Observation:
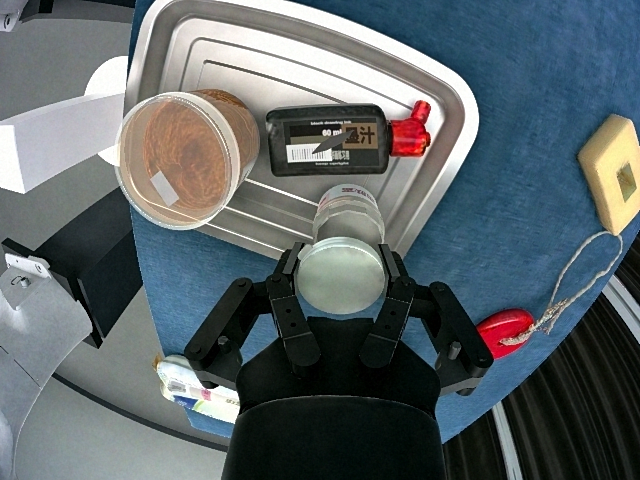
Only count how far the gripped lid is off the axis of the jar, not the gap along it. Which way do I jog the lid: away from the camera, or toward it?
toward
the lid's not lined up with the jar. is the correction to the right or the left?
to the right
